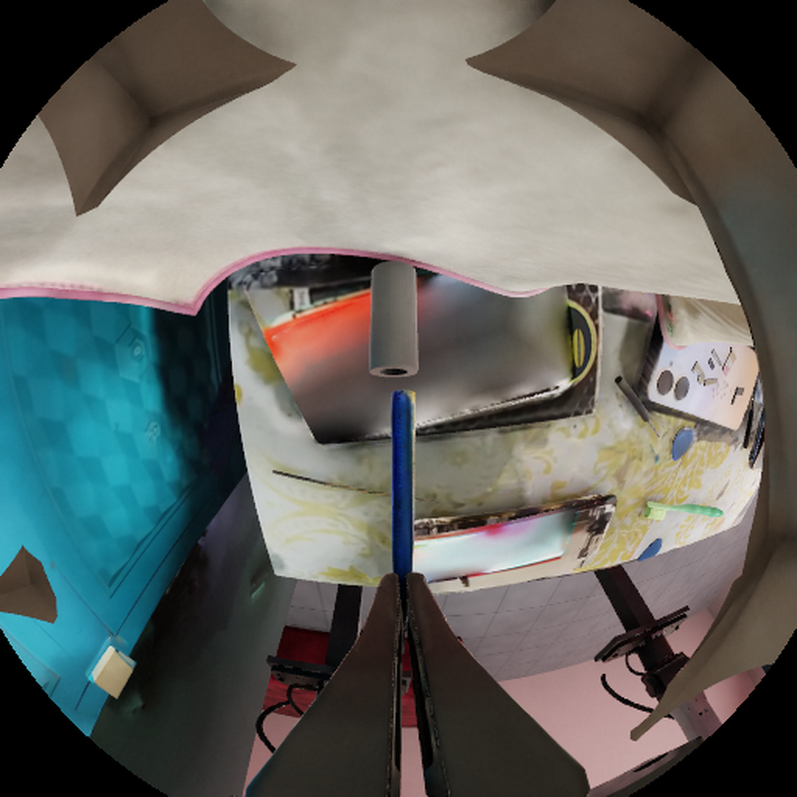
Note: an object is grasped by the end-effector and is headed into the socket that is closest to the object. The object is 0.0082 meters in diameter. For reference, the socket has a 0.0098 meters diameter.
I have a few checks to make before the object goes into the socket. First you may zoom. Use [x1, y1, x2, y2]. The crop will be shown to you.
[320, 330, 480, 490]
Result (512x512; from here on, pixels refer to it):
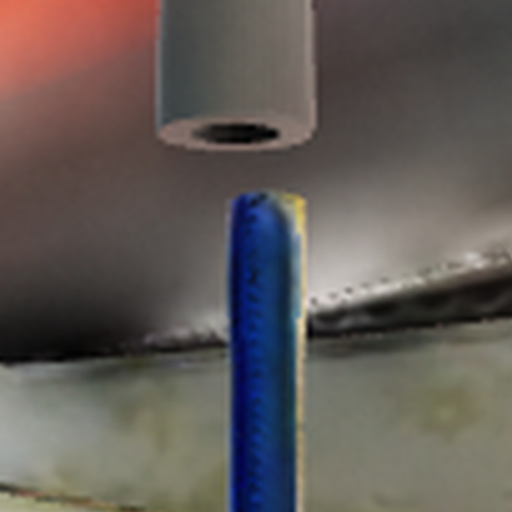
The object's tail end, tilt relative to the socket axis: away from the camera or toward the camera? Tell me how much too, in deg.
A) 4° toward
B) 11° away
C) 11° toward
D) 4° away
C
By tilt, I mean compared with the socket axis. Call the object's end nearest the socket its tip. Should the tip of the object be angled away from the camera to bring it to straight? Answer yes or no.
no
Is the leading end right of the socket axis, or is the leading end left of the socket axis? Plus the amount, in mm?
3.3 mm right
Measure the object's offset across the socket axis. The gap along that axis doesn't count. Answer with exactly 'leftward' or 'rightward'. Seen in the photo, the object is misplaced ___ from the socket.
rightward
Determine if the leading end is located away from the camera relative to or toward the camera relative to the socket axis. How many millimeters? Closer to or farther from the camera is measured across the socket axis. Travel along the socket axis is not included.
Hard to tell from this view: probably between 6.0 mm toward and 5.0 mm away. A closer look or another angle would help.
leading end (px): (266, 204)
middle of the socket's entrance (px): (235, 134)
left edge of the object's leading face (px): (228, 204)
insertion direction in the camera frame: [0.00, -0.99, 0.15]
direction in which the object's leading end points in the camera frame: [0.01, -0.94, 0.33]
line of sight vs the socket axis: 77°
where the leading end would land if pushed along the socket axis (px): (266, 134)
